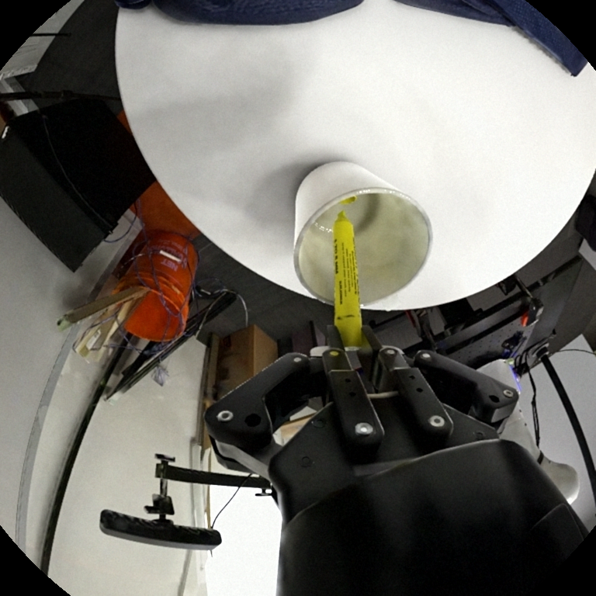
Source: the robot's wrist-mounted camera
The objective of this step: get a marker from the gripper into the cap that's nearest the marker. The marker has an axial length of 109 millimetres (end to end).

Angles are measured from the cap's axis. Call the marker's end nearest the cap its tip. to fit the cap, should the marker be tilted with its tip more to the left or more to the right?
left
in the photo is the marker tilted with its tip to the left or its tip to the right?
right
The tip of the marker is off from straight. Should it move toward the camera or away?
toward
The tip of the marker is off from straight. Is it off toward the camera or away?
away
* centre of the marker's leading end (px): [341, 210]
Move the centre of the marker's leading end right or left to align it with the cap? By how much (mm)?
6 mm right
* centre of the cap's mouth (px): [346, 199]
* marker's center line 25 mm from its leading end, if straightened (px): [346, 239]
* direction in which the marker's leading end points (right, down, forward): [0.02, -0.95, 0.32]
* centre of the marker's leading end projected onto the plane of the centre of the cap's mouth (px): [340, 204]
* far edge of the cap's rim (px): [347, 203]
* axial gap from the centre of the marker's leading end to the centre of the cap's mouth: 5 mm
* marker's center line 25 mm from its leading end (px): [343, 236]
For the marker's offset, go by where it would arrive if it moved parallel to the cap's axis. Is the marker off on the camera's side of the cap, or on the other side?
the other side
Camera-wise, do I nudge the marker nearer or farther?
nearer
